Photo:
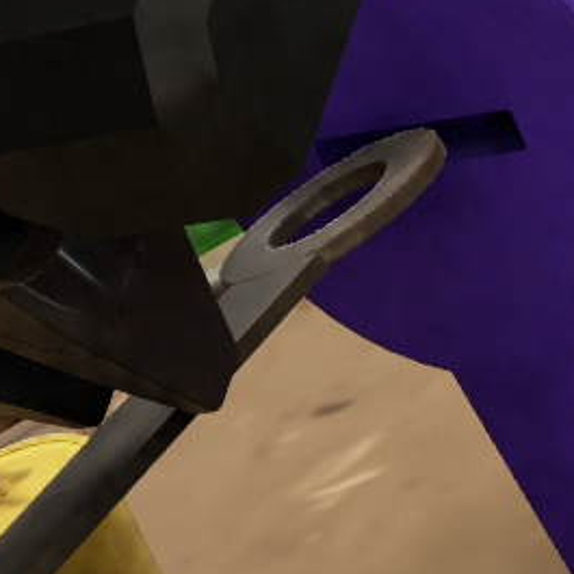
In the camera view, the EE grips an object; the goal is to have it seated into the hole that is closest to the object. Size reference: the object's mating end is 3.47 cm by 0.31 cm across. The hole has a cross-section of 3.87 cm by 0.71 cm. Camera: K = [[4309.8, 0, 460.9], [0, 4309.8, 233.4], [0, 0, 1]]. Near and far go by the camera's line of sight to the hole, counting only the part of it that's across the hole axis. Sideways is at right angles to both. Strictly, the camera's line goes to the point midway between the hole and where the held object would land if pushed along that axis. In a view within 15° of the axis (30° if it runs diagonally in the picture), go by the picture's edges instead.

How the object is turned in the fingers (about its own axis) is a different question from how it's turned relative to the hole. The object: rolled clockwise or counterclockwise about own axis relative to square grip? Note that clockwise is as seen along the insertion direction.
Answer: counterclockwise
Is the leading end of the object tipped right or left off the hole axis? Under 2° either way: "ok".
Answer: ok
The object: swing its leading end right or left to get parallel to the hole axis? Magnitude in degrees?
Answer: 1° right
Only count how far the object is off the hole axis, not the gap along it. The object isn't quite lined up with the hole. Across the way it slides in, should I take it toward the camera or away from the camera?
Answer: toward
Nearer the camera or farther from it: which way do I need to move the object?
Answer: Nearer the camera.
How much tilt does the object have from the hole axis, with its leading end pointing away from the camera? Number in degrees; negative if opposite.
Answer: -1
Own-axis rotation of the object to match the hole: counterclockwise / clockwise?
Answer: clockwise
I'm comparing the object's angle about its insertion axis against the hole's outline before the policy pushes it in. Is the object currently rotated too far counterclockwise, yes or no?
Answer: Yes.
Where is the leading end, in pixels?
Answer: [395, 144]
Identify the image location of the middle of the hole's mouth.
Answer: [417, 145]
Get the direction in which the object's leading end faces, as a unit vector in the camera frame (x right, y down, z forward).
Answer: [0.47, -0.54, 0.70]
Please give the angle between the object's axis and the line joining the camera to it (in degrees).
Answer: 46
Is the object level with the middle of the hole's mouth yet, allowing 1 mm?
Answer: yes
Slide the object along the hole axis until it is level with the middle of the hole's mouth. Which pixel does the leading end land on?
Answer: [397, 141]
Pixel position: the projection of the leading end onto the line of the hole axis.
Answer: [415, 147]
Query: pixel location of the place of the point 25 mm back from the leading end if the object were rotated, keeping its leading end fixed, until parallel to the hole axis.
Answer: [314, 228]
